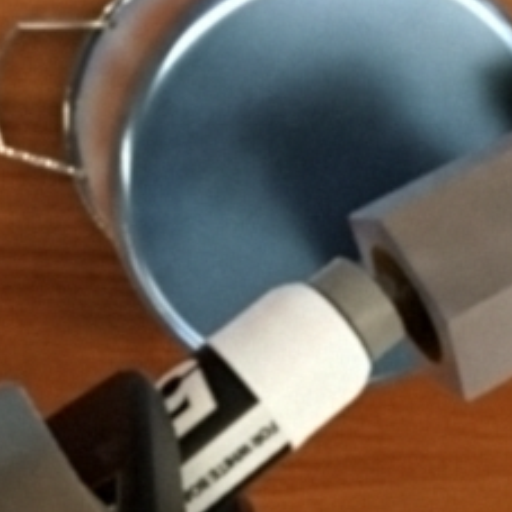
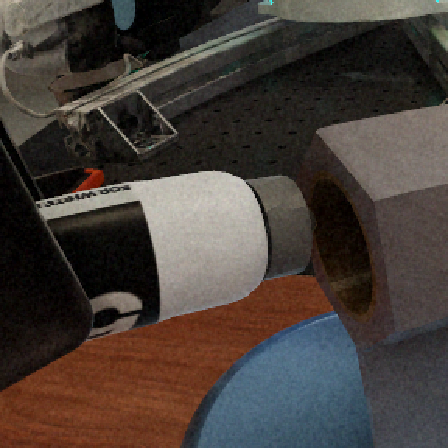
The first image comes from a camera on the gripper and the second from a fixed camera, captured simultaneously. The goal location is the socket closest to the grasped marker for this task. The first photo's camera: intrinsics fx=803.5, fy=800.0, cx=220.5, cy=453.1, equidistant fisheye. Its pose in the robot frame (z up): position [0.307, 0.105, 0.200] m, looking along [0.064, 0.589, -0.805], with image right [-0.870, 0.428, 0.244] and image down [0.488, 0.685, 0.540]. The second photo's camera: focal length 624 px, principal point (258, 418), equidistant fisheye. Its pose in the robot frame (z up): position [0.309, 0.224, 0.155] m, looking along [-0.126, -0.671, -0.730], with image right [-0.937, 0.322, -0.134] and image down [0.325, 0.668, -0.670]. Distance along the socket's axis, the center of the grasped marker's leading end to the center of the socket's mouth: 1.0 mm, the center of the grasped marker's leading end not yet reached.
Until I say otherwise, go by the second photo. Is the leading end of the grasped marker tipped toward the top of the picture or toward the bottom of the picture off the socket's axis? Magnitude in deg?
down, 5 degrees

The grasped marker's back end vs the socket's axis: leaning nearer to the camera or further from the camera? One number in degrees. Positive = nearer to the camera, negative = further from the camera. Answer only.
+10

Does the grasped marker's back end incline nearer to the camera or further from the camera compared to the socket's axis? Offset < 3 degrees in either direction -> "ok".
nearer

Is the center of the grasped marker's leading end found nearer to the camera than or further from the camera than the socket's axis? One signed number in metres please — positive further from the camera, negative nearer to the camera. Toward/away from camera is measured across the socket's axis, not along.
+0.0037
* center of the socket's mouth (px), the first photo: (406, 305)
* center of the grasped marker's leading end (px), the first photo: (392, 280)
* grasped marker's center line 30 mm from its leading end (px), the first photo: (207, 429)
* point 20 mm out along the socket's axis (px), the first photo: (274, 378)
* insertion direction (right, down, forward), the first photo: [0.87, -0.49, -0.06]
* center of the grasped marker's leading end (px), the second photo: (314, 220)
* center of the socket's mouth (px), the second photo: (339, 247)
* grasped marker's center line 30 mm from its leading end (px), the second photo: (84, 265)
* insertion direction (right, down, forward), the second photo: [0.94, -0.33, 0.13]
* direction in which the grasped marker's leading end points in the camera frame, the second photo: [0.91, -0.27, 0.31]
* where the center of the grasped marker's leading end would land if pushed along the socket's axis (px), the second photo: (321, 218)
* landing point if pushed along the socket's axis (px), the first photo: (398, 276)

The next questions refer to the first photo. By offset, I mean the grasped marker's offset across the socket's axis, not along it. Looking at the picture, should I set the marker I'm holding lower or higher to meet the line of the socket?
lower

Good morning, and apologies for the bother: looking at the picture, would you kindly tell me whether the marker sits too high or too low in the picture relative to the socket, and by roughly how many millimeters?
Too high, by 3.7 mm
